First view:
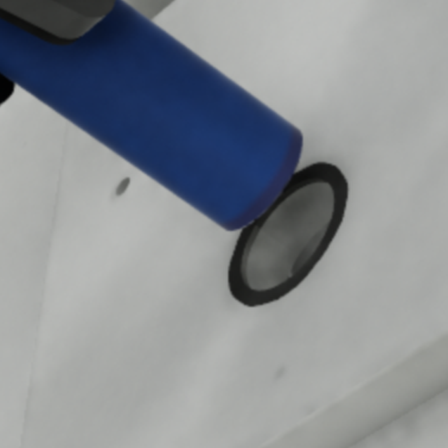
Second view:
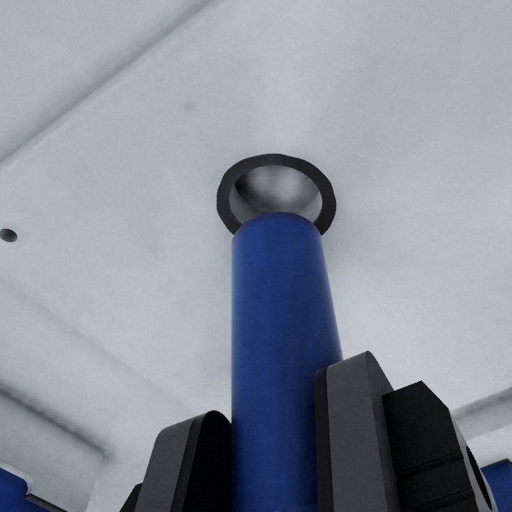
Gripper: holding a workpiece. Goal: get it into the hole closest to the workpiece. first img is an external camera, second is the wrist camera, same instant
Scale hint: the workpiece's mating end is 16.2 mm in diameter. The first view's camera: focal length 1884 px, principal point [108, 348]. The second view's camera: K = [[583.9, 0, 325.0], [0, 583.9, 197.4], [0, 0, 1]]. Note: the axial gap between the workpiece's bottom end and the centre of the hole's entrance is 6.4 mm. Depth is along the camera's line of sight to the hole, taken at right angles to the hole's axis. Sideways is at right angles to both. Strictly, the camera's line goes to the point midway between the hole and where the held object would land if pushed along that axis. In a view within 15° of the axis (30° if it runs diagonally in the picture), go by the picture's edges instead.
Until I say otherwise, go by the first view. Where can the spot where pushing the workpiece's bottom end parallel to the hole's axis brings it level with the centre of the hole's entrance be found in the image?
[298, 206]
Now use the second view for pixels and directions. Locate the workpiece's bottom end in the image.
[276, 244]
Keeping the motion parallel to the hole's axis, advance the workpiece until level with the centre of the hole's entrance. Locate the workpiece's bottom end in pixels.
[278, 222]
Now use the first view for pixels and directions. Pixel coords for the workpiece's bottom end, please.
[263, 181]
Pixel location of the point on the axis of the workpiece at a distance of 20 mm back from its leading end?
[144, 94]
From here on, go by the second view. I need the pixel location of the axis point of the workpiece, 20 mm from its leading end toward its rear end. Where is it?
[285, 334]
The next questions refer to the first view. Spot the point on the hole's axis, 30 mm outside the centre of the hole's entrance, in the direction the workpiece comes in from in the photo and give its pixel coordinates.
[115, 110]
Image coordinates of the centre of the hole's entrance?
[286, 234]
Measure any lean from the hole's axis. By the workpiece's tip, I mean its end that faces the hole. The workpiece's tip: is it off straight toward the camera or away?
Toward, by 7°.
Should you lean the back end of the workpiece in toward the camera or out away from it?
toward
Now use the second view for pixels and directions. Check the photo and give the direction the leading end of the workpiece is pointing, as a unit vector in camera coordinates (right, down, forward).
[-0.13, -0.62, 0.78]
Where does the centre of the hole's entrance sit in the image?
[275, 204]
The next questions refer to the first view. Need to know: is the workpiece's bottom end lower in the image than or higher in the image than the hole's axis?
higher
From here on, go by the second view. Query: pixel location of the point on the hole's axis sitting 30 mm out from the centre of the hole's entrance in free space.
[265, 331]
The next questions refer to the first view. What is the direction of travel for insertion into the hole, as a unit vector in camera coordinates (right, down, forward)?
[0.75, 0.49, 0.45]
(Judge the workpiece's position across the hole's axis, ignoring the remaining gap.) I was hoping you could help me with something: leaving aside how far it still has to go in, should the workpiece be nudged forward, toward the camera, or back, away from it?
forward
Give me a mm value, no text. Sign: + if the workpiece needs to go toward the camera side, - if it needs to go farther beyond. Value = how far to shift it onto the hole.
1.8
